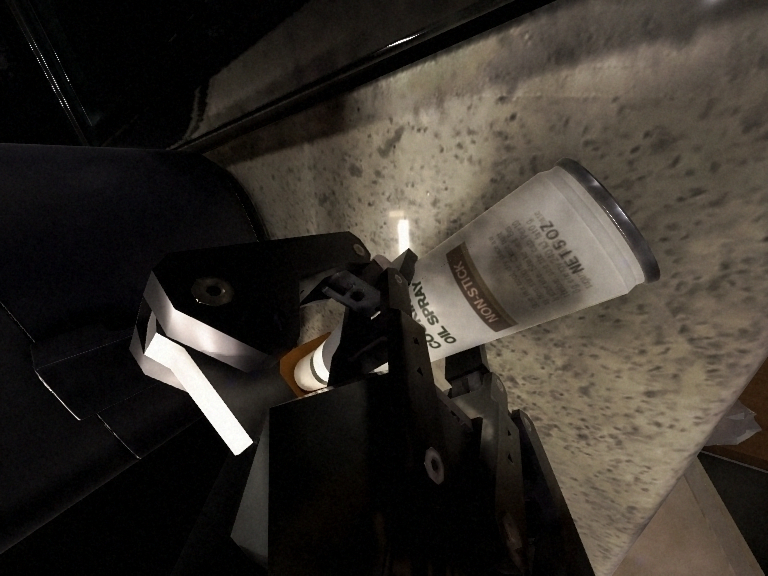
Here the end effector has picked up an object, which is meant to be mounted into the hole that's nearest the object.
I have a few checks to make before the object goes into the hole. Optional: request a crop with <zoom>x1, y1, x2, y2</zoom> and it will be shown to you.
<zoom>250, 310, 350, 410</zoom>
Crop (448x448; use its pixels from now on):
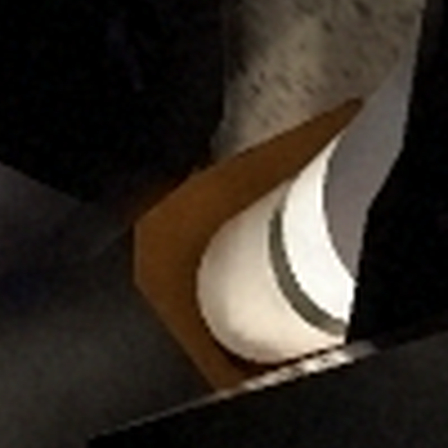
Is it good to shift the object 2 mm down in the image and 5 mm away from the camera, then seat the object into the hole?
Not yet. Tilt the object's tail end 2° down in the image and 3° towards the camera, pivoting on its leading end. Then make that move, and guide it straight in.
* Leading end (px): (263, 286)
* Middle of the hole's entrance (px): (285, 289)
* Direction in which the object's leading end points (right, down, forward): [-0.66, 0.47, 0.59]
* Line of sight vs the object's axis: 28°
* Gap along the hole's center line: 2 mm
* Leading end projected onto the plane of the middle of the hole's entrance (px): (259, 288)
